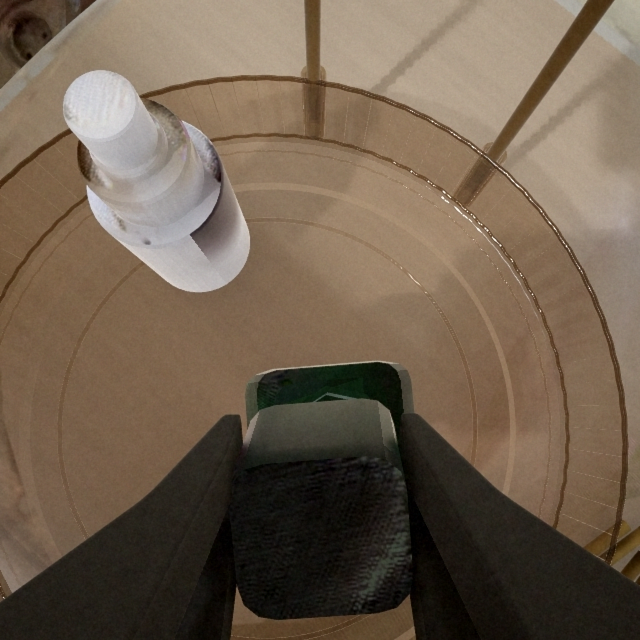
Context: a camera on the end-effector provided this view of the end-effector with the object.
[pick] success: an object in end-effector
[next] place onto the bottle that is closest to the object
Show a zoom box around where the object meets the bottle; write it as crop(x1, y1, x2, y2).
crop(180, 320, 460, 600)
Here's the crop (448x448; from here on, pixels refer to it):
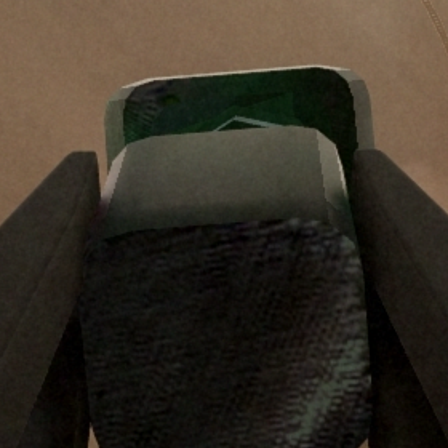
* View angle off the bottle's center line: 3°
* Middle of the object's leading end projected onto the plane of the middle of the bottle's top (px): (230, 234)
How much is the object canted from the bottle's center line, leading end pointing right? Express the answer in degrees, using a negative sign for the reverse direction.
1
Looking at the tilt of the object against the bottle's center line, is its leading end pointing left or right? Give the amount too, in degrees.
Right, 1°
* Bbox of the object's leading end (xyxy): [104, 121, 354, 352]
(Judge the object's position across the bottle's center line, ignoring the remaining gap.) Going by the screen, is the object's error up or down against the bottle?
The error is down on the screen.
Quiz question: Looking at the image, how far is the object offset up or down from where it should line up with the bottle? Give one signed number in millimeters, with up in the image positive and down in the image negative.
-5.7 mm
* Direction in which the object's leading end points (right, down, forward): [0.02, -0.11, 0.99]
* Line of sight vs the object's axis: 20°
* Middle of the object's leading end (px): (230, 239)
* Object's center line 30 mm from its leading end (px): (226, 342)
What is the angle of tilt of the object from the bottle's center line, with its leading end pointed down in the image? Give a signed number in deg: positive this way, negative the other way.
-14
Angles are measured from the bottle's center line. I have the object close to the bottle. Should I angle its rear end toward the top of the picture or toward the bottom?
Top
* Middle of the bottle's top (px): (250, 191)
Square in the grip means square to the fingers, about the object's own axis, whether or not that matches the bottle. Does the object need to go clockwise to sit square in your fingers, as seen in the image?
Yes
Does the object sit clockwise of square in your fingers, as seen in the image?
No
